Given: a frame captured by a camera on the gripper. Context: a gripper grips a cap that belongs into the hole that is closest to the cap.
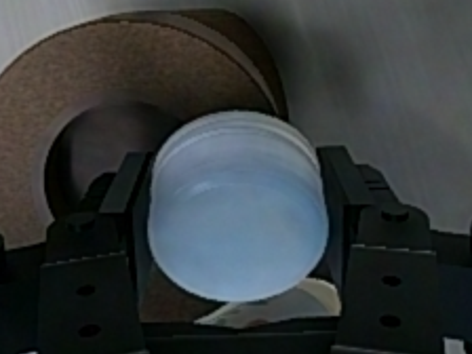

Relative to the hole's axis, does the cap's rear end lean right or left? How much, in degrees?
right, 6°
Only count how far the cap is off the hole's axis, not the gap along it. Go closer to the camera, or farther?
Farther.
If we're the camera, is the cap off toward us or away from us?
toward us
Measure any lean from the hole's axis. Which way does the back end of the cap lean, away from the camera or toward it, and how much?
Away from the camera, 19 degrees.
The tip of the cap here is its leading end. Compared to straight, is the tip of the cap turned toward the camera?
Yes
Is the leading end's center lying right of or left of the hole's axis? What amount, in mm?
right, 26.2 mm
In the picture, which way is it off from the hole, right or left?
right
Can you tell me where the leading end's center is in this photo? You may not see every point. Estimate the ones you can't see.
(236, 181)
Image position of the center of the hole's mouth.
(128, 183)
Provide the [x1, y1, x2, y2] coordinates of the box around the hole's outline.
[44, 100, 211, 262]
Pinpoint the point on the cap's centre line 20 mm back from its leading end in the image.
(238, 239)
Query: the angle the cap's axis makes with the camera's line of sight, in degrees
38°
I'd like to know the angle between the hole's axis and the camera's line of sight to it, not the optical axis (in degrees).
21°
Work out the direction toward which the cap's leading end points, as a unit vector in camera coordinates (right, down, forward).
[-0.03, -0.48, 0.88]
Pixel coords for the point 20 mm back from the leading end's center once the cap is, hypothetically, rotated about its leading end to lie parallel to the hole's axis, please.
(236, 212)
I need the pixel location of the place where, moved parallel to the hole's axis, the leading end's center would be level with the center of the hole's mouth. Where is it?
(236, 171)
